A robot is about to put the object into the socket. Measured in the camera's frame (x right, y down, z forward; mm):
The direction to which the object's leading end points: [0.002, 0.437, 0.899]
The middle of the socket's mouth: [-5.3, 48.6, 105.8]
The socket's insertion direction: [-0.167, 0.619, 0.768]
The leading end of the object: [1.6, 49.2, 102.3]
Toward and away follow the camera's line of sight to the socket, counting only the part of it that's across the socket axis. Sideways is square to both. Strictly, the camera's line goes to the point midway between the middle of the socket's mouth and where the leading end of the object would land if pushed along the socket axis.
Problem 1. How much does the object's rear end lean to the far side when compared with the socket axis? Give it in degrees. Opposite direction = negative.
-16
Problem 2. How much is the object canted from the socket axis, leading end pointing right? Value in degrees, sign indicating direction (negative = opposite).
1
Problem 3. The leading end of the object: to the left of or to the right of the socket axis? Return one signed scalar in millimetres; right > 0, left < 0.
6.8
